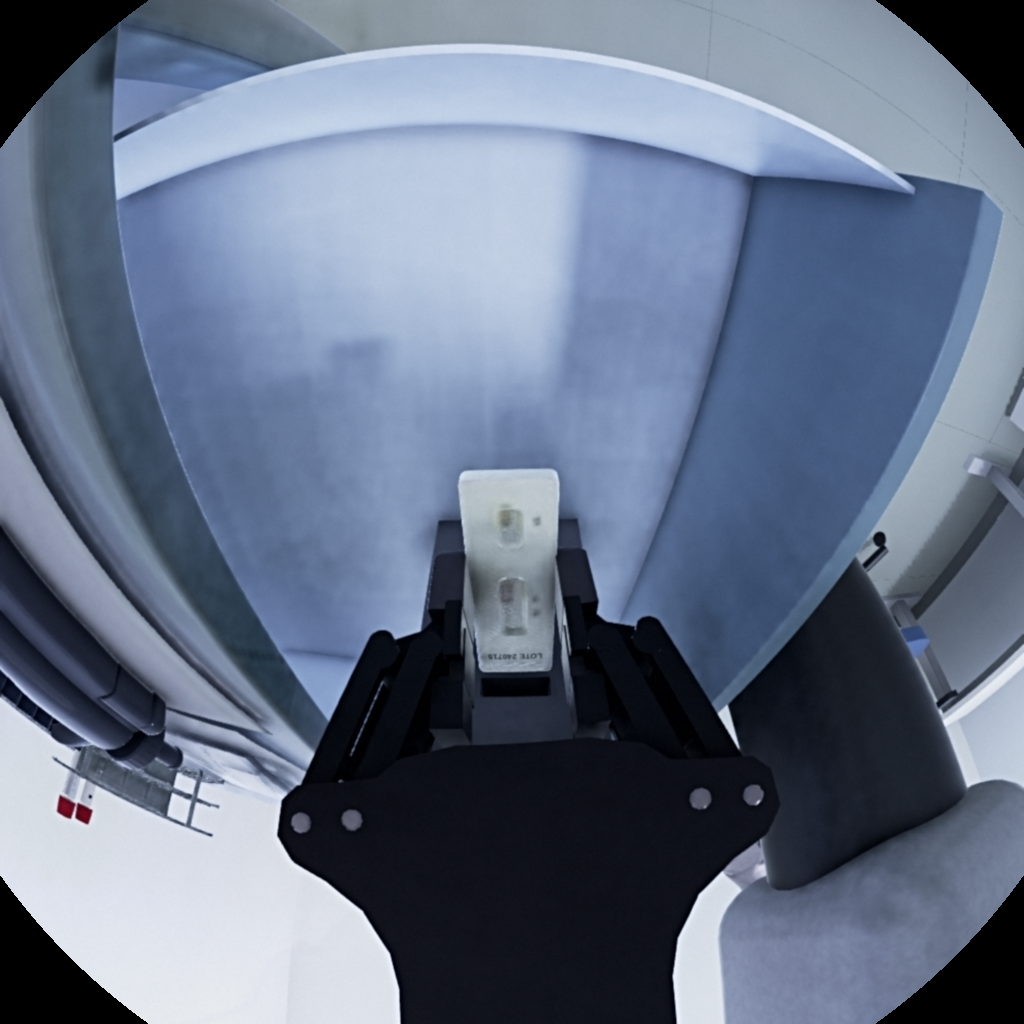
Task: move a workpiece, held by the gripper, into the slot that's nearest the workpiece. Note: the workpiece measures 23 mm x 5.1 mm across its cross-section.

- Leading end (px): (515,666)
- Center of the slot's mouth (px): (515,687)
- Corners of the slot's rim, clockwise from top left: (480,677), (550,676), (551,695), (480,696)
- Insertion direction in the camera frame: [0.01, 0.75, 0.66]
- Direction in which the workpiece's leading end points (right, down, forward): [0.03, 0.86, 0.51]
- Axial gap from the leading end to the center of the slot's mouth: 22.4 mm
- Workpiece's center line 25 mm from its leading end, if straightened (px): (515,623)
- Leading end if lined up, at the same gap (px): (515,657)
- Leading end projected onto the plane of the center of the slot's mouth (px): (516,694)
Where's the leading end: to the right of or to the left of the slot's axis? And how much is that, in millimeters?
0.1 mm right
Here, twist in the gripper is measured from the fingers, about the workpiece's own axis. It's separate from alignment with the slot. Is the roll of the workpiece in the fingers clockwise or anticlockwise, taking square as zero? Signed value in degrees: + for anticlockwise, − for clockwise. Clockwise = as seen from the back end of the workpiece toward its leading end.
-2
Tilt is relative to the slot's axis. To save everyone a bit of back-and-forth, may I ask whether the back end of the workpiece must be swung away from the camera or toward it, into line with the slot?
Toward
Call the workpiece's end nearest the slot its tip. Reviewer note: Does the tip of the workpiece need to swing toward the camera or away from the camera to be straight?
The tip needs to swing 10° away from the camera.
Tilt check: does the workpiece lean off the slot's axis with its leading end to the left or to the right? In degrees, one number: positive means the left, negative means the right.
-1
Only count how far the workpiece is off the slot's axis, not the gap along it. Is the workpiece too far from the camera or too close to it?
Too close to the camera, by 3.3 mm.
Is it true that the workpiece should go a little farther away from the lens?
Yes
